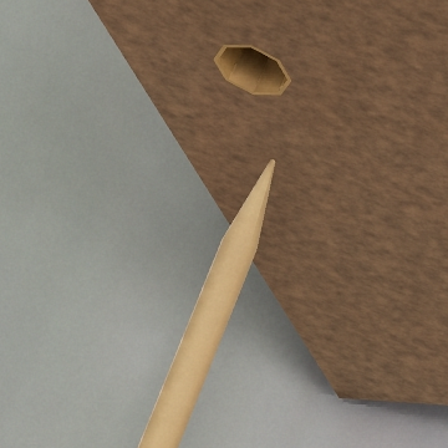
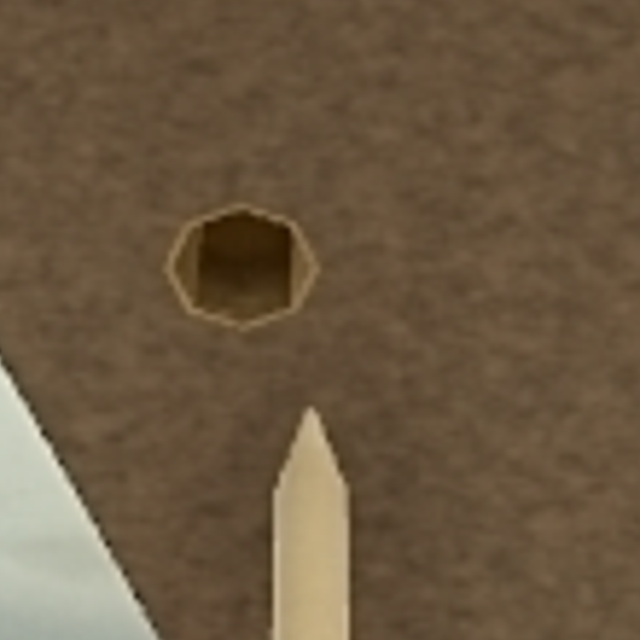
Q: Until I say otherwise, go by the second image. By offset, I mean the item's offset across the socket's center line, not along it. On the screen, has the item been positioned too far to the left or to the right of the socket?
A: It has been positioned too far to the right.
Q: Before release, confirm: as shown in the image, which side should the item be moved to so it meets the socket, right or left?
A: Left
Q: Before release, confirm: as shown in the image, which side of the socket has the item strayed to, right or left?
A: Right
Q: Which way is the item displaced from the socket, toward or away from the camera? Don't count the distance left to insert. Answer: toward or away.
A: away
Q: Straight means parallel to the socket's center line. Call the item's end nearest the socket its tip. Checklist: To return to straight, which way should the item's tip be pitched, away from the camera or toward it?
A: The tip should be pitched 4° away from the camera.
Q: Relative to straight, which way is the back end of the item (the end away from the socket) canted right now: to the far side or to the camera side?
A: Far side
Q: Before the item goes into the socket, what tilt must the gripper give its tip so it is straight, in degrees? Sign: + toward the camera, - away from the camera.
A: -4°
